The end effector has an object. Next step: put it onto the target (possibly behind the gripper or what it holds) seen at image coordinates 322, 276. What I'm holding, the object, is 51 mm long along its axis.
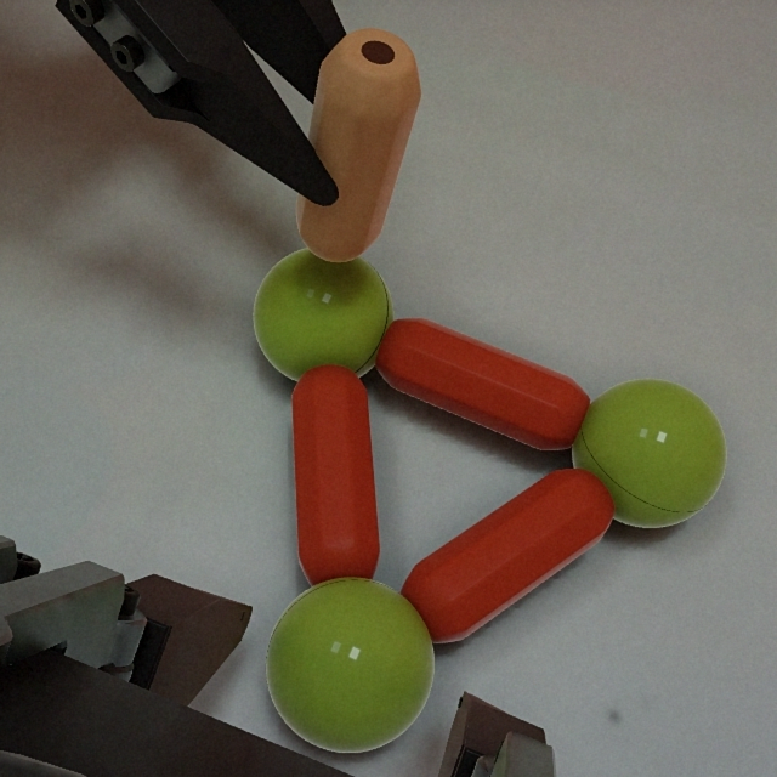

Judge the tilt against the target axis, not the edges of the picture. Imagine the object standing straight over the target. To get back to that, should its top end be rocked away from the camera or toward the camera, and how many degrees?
Toward the camera, 4 degrees.

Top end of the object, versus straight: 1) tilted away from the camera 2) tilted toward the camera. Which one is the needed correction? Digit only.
2

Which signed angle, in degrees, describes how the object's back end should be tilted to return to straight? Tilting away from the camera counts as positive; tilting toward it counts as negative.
-4°

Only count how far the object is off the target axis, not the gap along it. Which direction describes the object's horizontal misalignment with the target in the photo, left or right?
Right

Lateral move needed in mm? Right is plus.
-3 mm

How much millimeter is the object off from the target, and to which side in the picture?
3 mm to the right

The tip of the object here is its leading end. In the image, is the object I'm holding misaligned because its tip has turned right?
No

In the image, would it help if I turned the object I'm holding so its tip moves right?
Yes

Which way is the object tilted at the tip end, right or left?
Left
